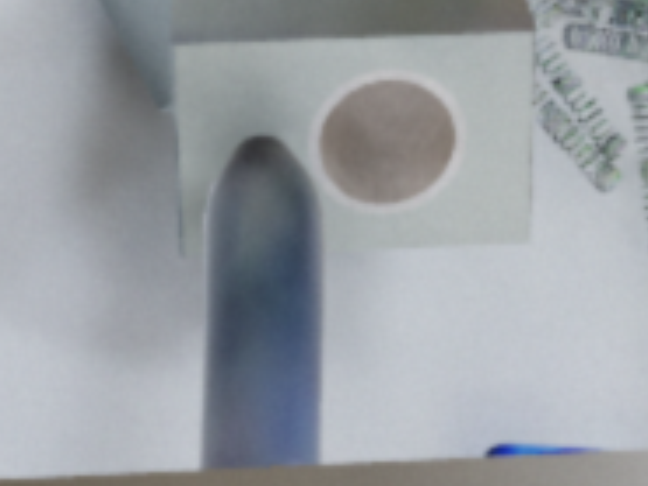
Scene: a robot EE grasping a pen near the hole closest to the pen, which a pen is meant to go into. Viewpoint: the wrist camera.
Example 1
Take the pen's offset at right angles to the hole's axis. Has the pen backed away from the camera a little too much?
No

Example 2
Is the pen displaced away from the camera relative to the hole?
No

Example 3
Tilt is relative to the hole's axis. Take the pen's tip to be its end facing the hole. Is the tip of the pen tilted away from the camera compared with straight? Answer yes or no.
no

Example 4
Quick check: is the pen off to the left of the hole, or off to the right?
It's off to the left.

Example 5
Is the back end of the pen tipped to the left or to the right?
left

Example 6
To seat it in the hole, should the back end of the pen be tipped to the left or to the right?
right

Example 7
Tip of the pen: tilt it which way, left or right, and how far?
2° to the left
